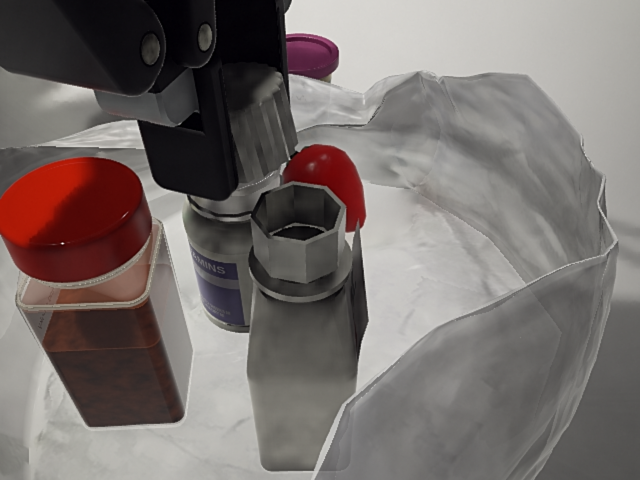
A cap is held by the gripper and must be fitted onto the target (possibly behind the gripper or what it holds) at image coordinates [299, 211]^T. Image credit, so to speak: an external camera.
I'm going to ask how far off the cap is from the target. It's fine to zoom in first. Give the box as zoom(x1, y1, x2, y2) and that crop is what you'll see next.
zoom(50, 10, 420, 380)
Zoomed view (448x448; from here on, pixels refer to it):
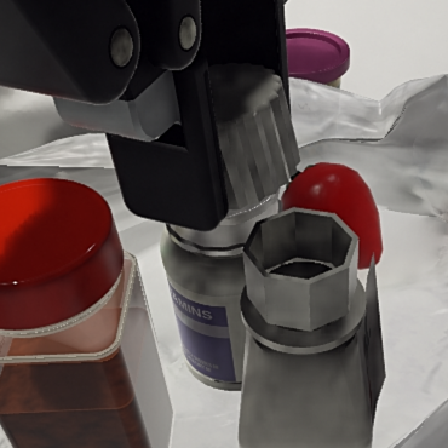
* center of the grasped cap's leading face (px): (229, 171)
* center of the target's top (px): (301, 243)
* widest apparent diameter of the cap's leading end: 147 px
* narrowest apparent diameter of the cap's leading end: 73 px
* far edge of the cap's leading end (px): (230, 137)
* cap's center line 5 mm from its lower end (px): (223, 152)
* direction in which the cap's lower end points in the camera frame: [0.18, 0.75, 0.63]
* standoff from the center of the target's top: 17 mm
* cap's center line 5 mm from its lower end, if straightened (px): (227, 153)
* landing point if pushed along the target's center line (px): (235, 228)
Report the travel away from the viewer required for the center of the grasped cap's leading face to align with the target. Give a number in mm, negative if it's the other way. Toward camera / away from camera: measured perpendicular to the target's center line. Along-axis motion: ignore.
-7
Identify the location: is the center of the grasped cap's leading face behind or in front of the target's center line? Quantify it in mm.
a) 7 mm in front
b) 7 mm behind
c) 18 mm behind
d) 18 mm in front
b
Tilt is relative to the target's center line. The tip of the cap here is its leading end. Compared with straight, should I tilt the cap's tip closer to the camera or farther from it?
Farther from the camera.
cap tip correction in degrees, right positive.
-10
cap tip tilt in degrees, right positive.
10
